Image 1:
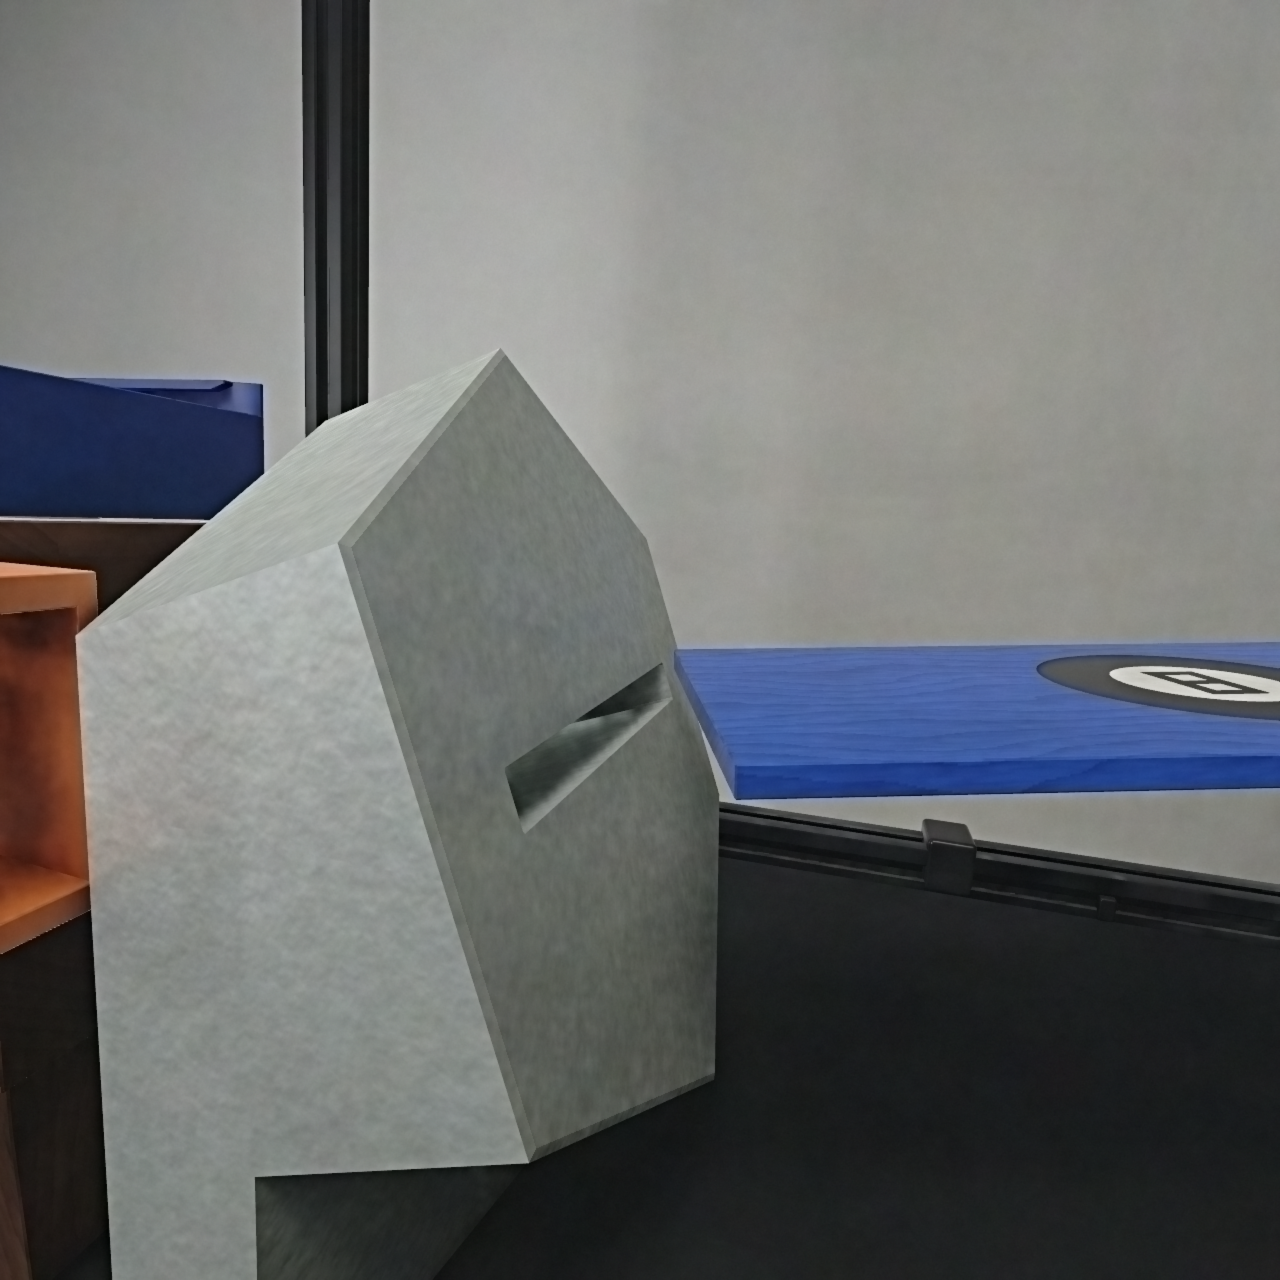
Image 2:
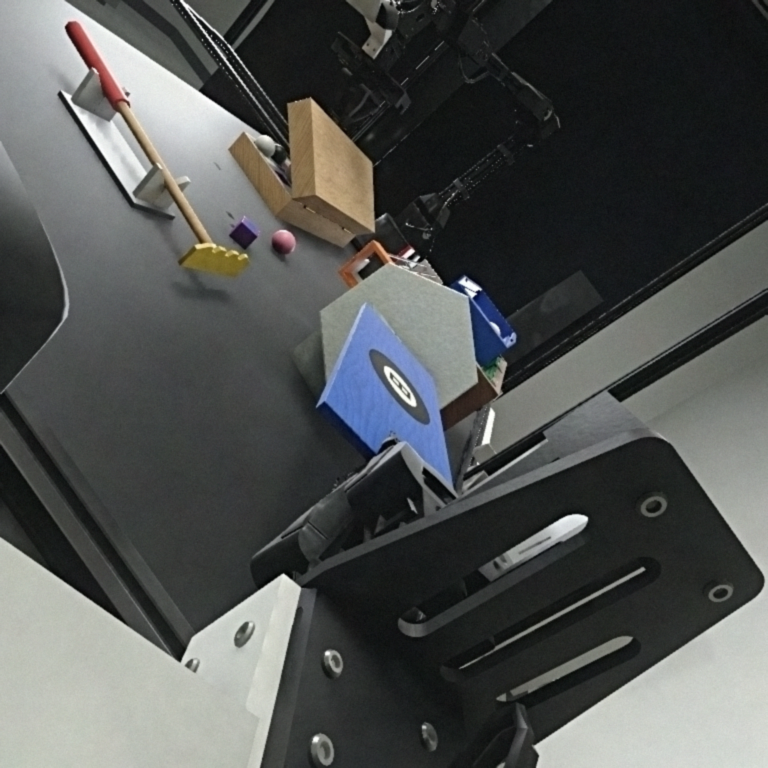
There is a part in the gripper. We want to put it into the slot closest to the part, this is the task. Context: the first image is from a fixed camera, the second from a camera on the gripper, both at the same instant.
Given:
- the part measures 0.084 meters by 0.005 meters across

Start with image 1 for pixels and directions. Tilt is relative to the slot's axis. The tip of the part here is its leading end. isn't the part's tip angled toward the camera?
yes
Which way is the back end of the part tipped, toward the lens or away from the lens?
Away from the lens
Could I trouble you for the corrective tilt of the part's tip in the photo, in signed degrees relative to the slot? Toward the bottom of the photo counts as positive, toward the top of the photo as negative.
+12.3°
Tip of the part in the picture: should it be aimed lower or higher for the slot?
lower
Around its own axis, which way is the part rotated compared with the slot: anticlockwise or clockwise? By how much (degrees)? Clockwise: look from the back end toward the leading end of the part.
4.3 degrees anticlockwise
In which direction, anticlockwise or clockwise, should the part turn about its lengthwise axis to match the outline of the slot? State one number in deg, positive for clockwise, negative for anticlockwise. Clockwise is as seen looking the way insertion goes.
4.3
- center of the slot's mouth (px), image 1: x=613, y=723
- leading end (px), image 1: x=695, y=702
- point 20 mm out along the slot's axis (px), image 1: x=712, y=700
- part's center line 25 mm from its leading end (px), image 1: x=829, y=700
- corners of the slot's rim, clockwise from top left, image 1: x=503, y=768, x=662, y=662, x=672, y=699, x=523, y=834
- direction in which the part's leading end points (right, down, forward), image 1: [-1.00, 0.01, -0.05]
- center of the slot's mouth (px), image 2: x=398, y=346
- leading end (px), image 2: x=398, y=343
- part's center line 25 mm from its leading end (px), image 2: x=398, y=353
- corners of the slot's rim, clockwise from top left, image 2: x=362, y=307, x=371, y=301, x=433, y=386, x=424, y=392
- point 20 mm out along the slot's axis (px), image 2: x=398, y=343
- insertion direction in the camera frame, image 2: [0.01, 0.06, 1.00]
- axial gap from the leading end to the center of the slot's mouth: 16.6 mm
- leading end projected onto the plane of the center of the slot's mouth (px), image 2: x=398, y=346
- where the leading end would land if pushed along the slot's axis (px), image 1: x=613, y=722
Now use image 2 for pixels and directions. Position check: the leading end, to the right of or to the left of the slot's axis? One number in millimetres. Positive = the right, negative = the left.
0.3
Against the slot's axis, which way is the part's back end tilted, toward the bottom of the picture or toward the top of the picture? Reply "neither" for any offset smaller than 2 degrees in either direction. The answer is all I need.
down
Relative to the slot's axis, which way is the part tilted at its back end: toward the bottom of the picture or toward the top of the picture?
down
